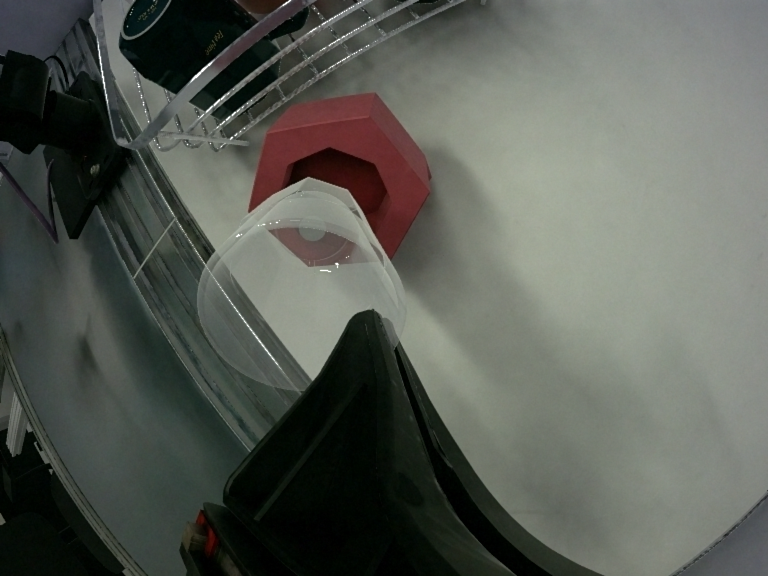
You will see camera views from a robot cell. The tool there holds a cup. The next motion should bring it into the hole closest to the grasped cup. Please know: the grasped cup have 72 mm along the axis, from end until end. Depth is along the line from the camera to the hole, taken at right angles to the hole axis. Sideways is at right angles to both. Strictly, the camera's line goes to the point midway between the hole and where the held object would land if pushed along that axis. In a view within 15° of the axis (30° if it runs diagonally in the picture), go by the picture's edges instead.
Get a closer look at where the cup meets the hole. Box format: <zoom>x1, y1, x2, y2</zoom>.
<zoom>180, 80, 570, 470</zoom>
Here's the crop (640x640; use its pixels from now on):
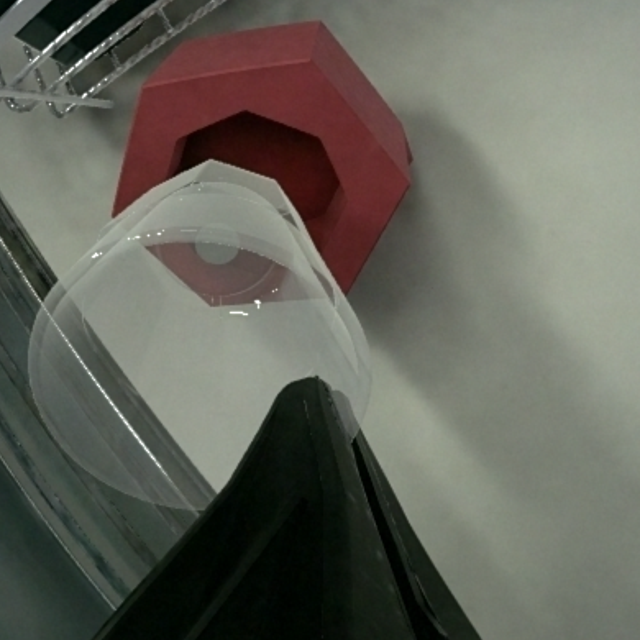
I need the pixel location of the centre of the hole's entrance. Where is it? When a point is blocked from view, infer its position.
(251, 199)
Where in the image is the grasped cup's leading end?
(217, 240)
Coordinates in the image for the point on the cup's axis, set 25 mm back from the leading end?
(212, 279)
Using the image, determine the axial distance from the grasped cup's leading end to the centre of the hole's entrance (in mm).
10.6
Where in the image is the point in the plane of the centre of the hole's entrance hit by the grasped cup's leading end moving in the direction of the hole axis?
(224, 220)
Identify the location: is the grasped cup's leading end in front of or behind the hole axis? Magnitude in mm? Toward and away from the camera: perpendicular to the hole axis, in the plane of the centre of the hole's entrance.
9.8 mm behind
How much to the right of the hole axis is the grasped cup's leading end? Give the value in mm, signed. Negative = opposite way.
-5.8
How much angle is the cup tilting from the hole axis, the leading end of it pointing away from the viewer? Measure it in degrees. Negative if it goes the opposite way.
13
